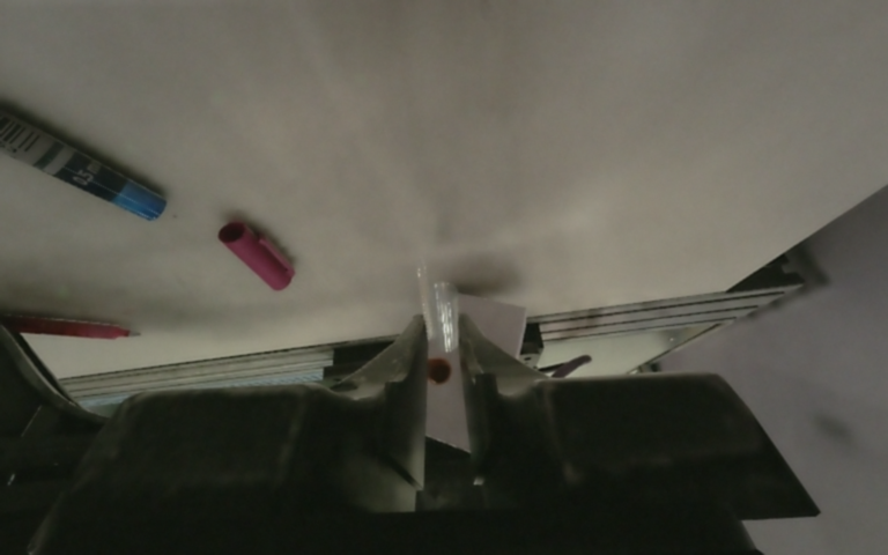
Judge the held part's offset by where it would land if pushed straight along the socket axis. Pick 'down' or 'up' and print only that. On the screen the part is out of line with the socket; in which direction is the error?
up

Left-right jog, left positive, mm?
12 mm

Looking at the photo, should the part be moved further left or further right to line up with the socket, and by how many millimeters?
Further left, 12 mm

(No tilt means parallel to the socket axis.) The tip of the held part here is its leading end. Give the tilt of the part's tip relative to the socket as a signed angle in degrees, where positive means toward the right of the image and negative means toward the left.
-9.4°

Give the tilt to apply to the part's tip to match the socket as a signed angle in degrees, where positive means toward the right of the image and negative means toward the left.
+9.4°

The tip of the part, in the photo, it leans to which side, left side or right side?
left

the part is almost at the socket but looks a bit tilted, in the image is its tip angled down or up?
its tip is angled down.

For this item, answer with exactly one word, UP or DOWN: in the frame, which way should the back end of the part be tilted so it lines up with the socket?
DOWN
